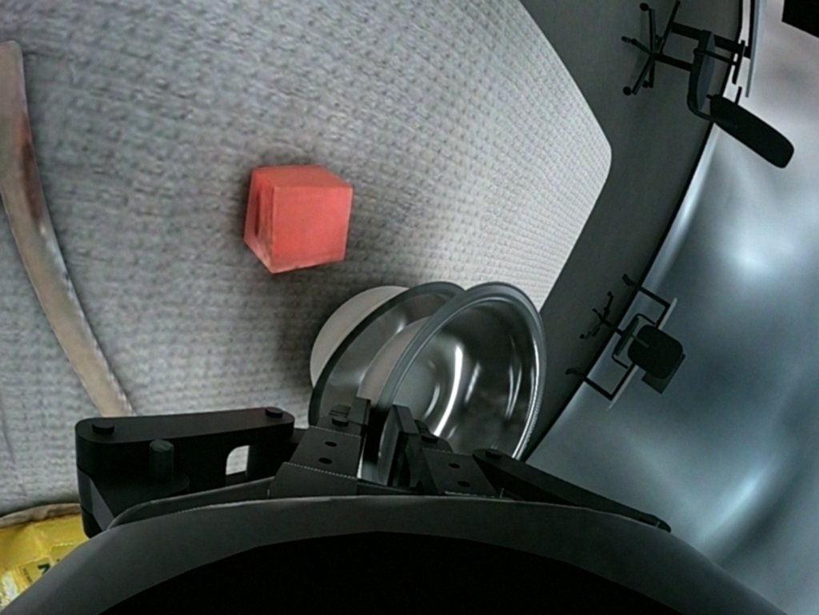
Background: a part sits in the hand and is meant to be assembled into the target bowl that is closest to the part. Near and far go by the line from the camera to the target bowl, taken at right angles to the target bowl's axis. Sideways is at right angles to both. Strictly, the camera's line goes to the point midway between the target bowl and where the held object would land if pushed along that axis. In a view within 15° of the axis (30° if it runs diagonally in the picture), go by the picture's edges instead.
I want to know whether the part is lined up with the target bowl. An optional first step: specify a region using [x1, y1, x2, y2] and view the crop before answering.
[140, 160, 480, 500]
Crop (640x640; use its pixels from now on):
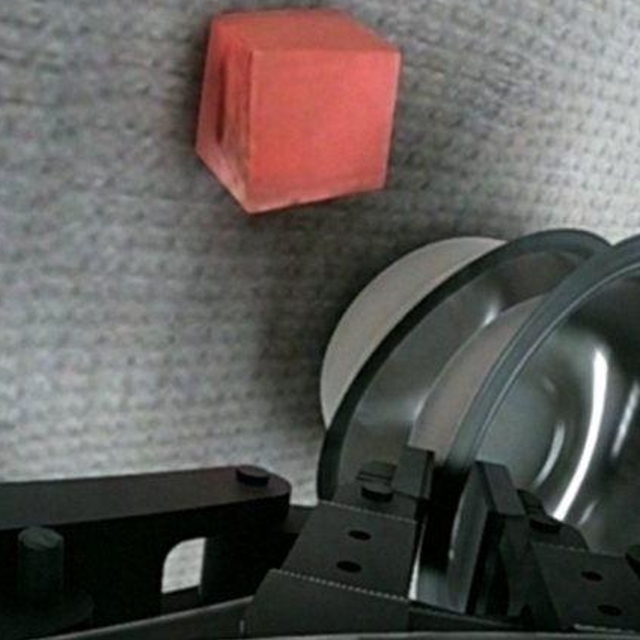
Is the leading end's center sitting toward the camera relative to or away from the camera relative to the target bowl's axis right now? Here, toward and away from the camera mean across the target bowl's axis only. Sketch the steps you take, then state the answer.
Leading end at (510, 441), target bowl at (490, 406)
Gap along the axis ≈ 26.4 mm
Pushed straight in, it lands at (453, 386)
Its miss has a component of 40.0 px toward the camera
Scale that way ≈ 1.59 px/mm
Offset = 40.0 / 1.59 = 25.2 mm
=> toward
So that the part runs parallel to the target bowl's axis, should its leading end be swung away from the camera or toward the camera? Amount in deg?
toward, 16 degrees
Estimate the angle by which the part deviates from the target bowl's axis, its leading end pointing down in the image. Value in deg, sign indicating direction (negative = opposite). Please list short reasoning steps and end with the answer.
Leading end at (510, 441)
30 mm back along its center line: (590, 478)
If it were straight, that would be at (584, 509)
The difference has a component of 26.8 px up in the image
At about 3.8 px/mm, that's 26.8 / 3.8 = 7.1 mm
Its tail end leans asin(7.1 / 30) = 14° that way, so its leading end points down in the image
=> 14
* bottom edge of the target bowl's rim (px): (369, 531)
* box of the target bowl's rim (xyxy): [339, 252, 614, 535]
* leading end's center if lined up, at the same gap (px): (544, 456)
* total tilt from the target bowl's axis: 21 degrees
